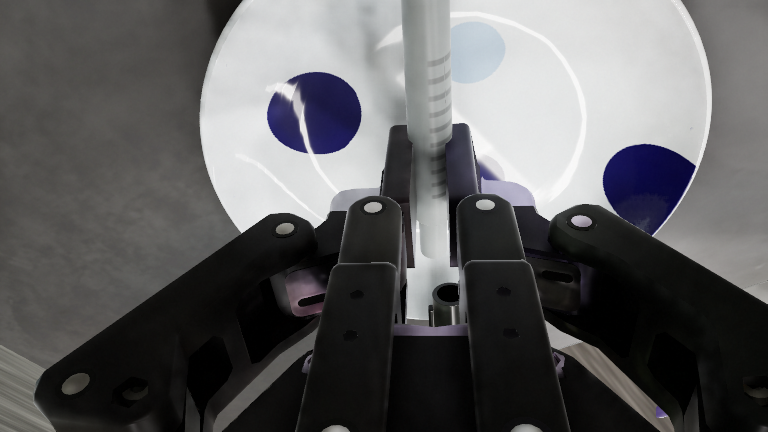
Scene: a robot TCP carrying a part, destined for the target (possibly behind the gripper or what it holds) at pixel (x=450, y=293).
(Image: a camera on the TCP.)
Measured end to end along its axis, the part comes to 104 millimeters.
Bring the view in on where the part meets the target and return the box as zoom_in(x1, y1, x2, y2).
zoom_in(320, 130, 510, 320)
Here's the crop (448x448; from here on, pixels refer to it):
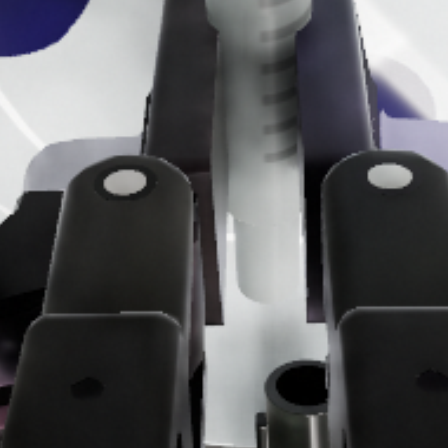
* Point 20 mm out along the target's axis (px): (305, 271)
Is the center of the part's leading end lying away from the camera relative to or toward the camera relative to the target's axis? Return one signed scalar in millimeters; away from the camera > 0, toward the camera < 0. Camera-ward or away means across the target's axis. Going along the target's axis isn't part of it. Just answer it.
+2
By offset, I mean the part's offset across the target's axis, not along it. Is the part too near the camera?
No
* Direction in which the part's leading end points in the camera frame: [0.08, 0.65, 0.75]
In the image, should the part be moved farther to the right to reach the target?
Yes
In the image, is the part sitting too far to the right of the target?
No
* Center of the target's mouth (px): (307, 385)
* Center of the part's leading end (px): (267, 278)
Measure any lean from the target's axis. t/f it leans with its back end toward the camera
true
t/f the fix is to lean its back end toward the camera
false
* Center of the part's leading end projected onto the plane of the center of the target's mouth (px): (271, 376)
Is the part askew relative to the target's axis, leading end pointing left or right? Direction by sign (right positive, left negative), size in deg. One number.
0
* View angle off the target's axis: 50°
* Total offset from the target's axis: 5 mm
